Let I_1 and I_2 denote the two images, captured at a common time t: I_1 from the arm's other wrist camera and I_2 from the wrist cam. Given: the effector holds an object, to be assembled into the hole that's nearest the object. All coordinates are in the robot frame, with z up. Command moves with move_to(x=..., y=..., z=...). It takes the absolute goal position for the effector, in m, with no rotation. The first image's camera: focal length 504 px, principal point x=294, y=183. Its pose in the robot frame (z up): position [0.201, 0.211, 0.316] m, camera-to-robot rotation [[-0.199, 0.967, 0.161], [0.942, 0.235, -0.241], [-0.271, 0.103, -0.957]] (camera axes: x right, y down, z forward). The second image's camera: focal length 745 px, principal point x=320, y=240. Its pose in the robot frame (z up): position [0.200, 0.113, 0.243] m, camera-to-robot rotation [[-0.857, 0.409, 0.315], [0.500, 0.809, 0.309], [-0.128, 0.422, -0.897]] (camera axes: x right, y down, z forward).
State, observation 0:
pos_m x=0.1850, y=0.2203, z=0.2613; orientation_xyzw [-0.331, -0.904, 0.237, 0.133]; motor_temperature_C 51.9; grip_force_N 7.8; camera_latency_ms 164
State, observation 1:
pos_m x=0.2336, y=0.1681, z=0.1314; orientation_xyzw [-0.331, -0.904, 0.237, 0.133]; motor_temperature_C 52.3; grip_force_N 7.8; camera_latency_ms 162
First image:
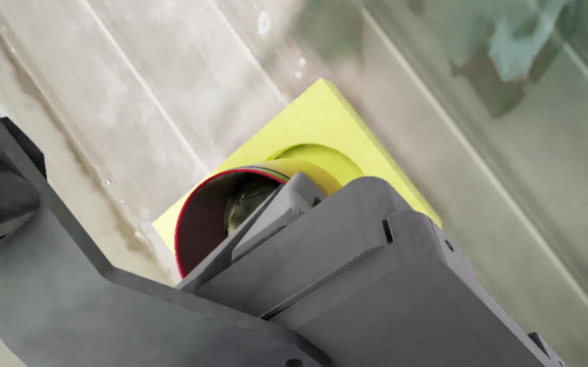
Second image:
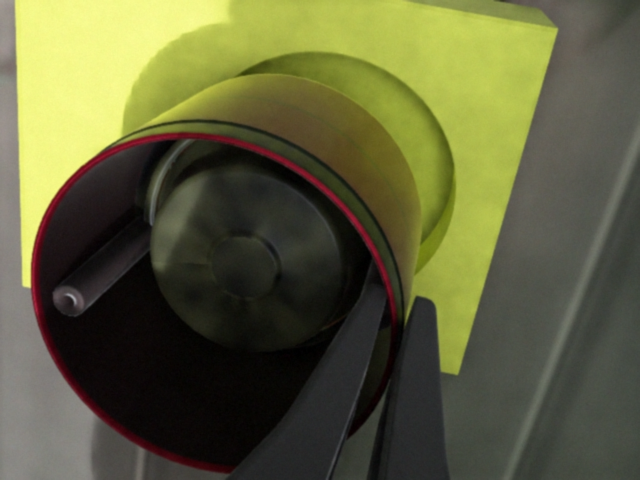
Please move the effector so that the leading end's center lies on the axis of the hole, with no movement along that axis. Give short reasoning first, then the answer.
Now at x=0.2336, y=0.1681, z=0.1314
Move by x=-0.0063, y=0.0029, z=0.0000
x: 0.2336 - 0.0063 = 0.2273
y: 0.1681 + 0.0029 = 0.1710
z: 0.1314 + 0.0000 = 0.1314
=> move_to(x=0.2273, y=0.1710, z=0.1314)
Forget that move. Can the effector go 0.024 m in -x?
move_to(x=0.2096, y=0.1681, z=0.1314)
